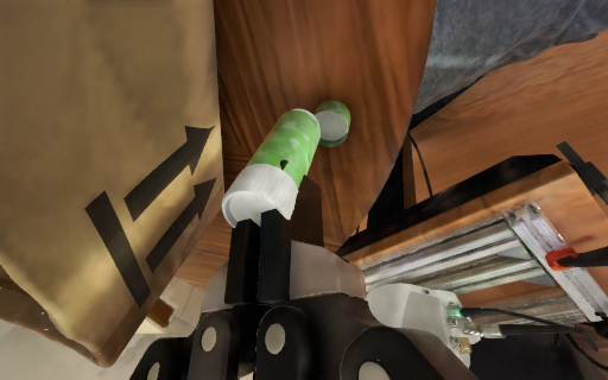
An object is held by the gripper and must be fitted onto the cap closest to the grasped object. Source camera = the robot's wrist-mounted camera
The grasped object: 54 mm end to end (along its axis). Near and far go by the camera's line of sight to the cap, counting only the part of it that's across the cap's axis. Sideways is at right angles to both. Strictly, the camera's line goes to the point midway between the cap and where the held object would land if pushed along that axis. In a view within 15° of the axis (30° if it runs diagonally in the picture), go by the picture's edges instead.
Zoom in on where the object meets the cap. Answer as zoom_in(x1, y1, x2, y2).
zoom_in(130, 20, 390, 280)
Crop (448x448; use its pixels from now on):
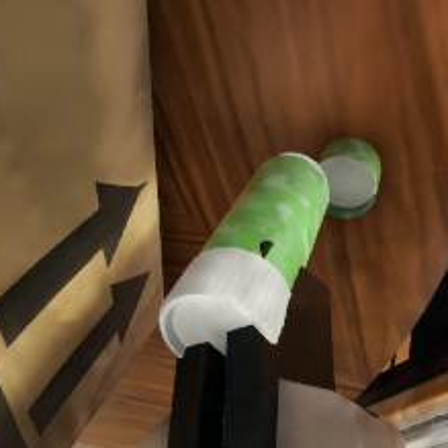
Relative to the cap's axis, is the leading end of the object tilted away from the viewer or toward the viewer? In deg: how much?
0°
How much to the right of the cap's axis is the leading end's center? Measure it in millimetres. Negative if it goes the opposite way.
-11.3
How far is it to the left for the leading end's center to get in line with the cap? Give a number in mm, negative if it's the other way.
-11.3
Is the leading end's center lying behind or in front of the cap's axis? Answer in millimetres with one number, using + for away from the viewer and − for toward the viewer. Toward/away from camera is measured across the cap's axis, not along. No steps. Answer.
-3.2
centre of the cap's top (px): [344, 180]
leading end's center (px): [295, 183]
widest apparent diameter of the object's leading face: 68 px
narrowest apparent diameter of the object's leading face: 60 px
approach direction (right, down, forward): [0.23, -0.62, 0.75]
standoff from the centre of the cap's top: 18.3 mm
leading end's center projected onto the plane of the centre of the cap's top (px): [311, 153]
